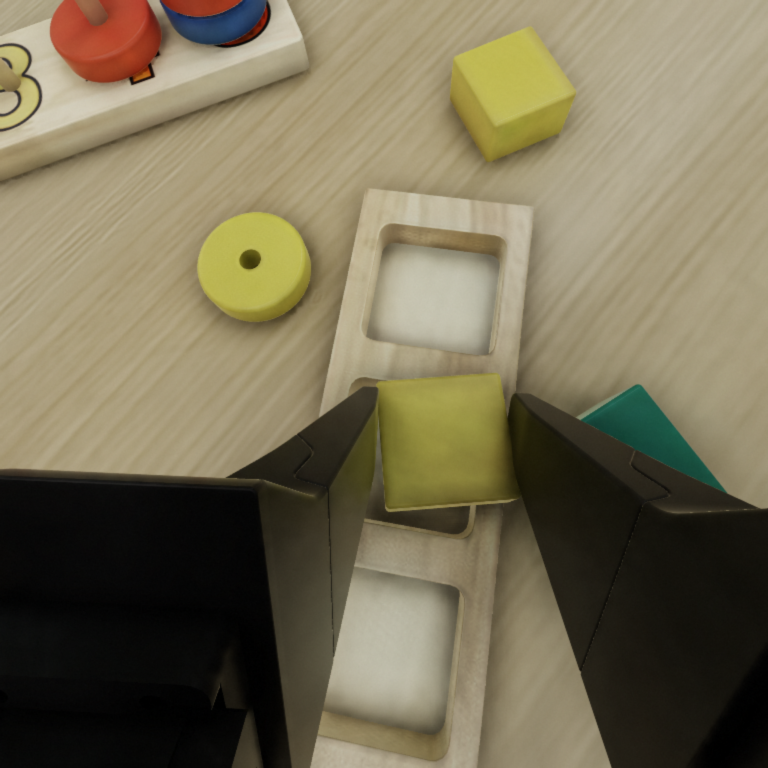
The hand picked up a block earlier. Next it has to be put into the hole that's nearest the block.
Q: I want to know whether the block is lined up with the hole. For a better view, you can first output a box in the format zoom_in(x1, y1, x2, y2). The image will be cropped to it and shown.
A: zoom_in(270, 250, 700, 680)
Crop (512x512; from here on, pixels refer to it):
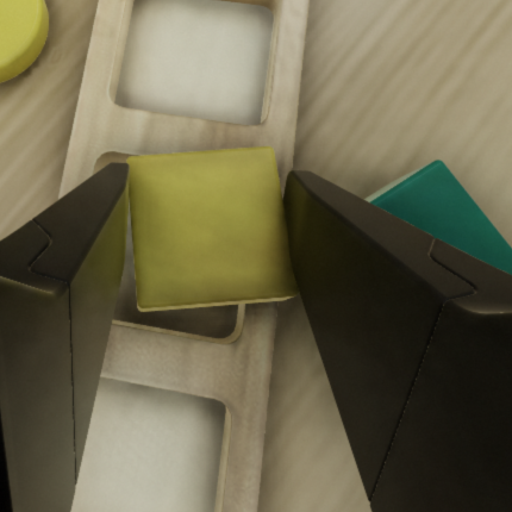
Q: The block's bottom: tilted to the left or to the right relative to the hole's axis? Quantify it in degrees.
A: 3° left
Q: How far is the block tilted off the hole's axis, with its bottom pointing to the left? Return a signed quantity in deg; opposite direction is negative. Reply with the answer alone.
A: 3
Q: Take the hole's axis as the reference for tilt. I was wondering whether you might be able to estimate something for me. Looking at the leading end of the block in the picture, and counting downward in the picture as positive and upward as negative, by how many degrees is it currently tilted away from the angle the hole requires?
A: +6°
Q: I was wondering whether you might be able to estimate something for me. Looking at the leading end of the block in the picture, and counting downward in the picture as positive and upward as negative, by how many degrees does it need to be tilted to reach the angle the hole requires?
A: -6°
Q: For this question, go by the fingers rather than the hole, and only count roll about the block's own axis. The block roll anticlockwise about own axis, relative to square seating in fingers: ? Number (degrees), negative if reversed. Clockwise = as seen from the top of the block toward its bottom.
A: 7
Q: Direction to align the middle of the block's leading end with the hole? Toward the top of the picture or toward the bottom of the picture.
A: Down
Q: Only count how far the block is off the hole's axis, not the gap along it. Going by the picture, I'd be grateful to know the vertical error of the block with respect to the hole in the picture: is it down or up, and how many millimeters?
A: Up, 1.7 mm
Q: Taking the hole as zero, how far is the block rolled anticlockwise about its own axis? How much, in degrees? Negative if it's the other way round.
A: 14
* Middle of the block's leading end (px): (203,233)
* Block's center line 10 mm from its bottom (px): (209,222)
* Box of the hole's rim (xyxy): [64, 148, 262, 348]
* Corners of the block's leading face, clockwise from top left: (126,171), (263,161), (286,300), (137,312)
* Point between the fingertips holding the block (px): (200,190)
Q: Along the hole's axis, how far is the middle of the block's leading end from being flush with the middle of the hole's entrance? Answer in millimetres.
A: Hard to tell when looking along the axis: probably 3 to 16 mm. A look from the side would settle it.
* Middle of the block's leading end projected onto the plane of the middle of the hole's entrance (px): (202,235)
